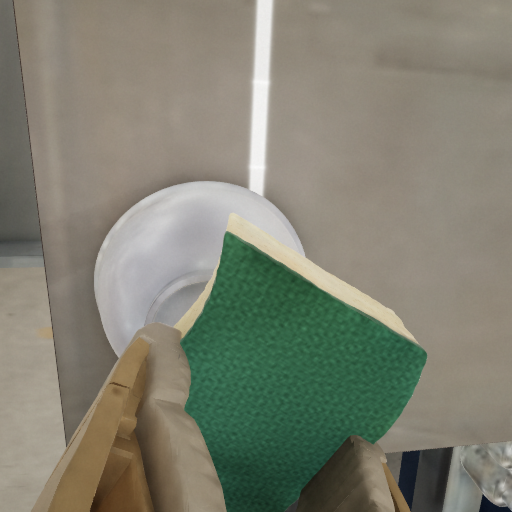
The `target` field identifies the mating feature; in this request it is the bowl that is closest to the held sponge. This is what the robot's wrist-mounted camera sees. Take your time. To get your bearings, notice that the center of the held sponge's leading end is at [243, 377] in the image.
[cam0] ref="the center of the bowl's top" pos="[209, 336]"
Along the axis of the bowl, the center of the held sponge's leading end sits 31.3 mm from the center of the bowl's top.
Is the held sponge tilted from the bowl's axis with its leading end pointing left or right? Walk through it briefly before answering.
Leading end at [243, 377]
20 mm back along its center line: [241, 414]
If it were straight, that would be at [250, 409]
The difference has a component of 9.1 px left
At about 2.98 px/mm, that's 9.1 / 2.98 = 3.1 mm
Its tail end leans asin(3.1 / 20) = 9° that way, so its leading end points right
Answer: right
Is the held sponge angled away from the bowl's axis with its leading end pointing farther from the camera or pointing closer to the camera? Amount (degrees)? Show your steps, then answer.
If it were straight, the held sponge would be seen about 32° from end-on
It's seen about 36° from end-on
Its tail end leans 36 - 32 = 4° farther from the camera, so its leading end points closer to the camera
Answer: closer, 4°
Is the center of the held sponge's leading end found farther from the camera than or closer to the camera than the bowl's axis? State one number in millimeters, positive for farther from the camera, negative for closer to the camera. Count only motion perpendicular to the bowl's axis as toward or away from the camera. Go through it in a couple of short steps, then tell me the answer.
Leading end at [243, 377], bowl at [209, 336]
Gap along the axis ≈ 31.3 mm
Pushed straight on, it lands at [235, 341]
Its miss has a component of 9.2 px farther from the camera
Scale that way ≈ 2.01 px/mm
Offset = 9.2 / 2.01 = 4.6 mm
Answer: 4.6
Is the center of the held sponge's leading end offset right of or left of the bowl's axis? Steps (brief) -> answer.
Leading end at [243, 377], bowl at [209, 336]
Gap along the axis ≈ 31.3 mm
Pushed straight on, it lands at [235, 341]
Its miss has a component of 25.2 px right
Scale that way ≈ 2.22 px/mm
Offset = 25.2 / 2.22 = 11.4 mm
Answer: right
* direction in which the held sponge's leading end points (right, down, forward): [0.00, -0.33, 0.94]
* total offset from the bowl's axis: 12.3 mm
